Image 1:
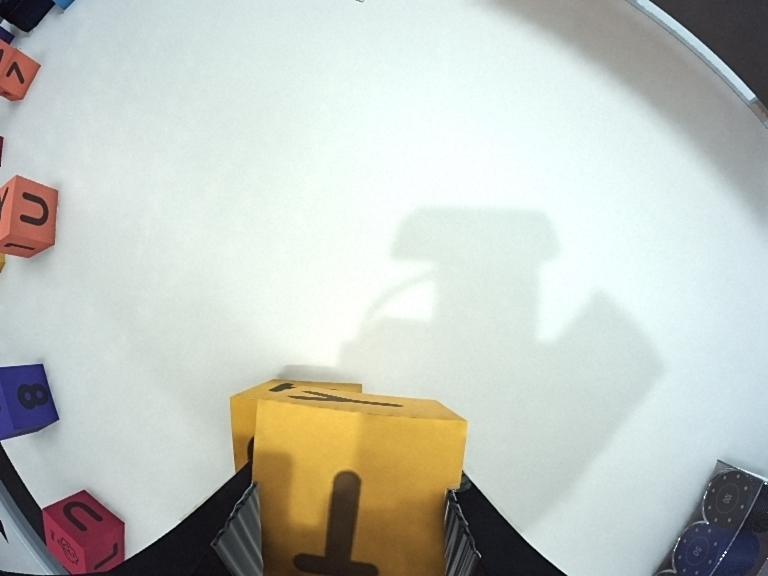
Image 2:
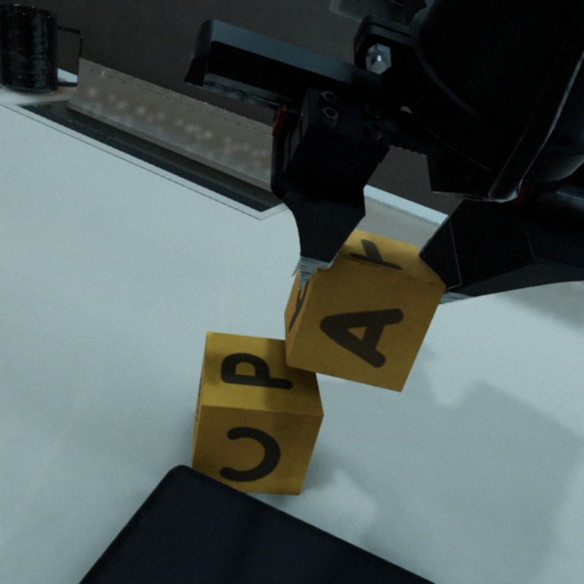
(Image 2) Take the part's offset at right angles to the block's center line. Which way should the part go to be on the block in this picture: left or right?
left

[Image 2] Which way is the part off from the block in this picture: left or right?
right

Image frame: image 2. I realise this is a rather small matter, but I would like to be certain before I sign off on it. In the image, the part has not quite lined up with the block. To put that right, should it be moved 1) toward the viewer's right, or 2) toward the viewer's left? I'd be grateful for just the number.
2

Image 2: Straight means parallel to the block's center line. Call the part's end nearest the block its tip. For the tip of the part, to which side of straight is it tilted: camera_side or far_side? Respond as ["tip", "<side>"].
["tip", "camera_side"]

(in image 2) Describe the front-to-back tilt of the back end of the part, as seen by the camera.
Leaning away from the camera

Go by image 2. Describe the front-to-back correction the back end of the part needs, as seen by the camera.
Leaning toward the camera

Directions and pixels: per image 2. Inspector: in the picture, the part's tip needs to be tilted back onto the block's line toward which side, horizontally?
Right

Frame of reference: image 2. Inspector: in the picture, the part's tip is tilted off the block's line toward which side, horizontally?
Left

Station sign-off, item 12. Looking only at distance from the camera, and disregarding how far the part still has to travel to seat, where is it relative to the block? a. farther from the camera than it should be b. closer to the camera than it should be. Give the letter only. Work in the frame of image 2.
a

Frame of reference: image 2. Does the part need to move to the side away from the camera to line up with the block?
No

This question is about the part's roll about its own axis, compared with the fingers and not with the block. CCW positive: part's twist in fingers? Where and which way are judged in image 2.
-6°

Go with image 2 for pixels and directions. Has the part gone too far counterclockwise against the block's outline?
No

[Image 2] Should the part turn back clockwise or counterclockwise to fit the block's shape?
counterclockwise
